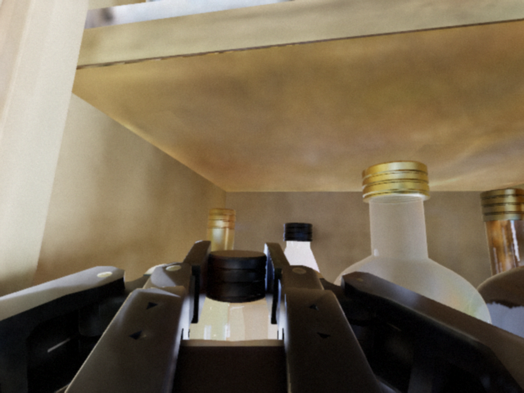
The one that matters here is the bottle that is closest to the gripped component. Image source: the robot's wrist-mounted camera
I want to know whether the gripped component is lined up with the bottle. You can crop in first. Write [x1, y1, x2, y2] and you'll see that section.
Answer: [150, 220, 300, 370]
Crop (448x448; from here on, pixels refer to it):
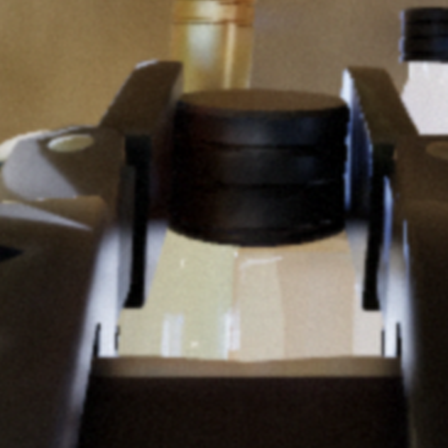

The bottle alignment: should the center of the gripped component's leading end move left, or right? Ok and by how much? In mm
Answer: 9.2 mm right

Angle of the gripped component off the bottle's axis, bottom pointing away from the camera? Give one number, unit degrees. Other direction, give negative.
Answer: +4

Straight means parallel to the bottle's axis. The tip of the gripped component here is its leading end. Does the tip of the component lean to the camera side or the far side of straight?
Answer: It leans to the far side, by 4°.

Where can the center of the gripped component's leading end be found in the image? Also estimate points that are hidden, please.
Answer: (257, 218)

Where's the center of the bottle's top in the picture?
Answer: (313, 255)

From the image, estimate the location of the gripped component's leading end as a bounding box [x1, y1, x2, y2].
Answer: [162, 194, 350, 248]

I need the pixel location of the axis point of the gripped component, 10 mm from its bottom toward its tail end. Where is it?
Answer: (260, 154)

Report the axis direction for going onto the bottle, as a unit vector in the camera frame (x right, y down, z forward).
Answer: [-0.04, 0.98, -0.18]

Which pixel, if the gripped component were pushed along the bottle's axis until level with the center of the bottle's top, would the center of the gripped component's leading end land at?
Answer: (255, 254)

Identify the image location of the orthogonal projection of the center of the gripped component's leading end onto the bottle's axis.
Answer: (314, 219)
